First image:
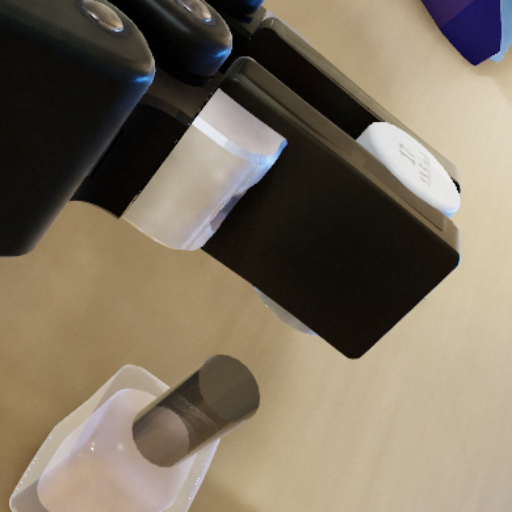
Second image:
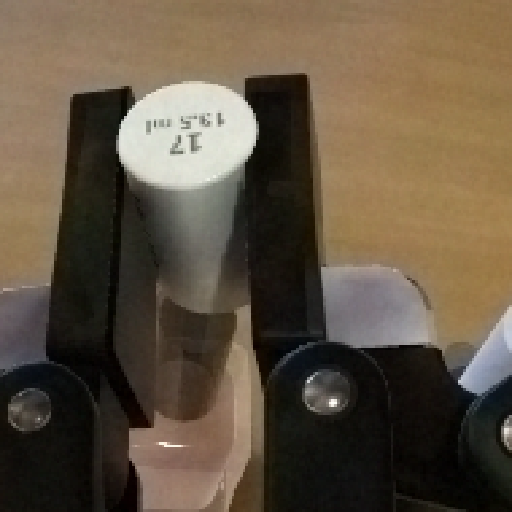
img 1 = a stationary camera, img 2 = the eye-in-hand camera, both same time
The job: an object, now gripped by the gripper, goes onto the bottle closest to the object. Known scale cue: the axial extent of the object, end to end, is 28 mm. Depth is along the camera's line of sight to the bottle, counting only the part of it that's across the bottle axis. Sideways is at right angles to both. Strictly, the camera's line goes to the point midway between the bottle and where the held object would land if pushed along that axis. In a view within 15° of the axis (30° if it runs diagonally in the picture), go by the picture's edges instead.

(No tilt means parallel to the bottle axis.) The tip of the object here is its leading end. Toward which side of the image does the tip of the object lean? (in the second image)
Right

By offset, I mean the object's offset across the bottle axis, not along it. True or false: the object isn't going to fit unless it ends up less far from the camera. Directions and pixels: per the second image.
False

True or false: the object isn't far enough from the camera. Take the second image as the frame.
True

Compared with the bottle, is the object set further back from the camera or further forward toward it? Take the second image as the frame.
Further forward

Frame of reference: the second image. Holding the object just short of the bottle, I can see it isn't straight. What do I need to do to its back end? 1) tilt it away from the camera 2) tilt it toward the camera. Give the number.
1

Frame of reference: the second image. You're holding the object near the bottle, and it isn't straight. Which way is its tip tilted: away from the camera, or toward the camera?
away

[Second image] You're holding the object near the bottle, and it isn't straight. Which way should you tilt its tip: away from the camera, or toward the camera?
toward
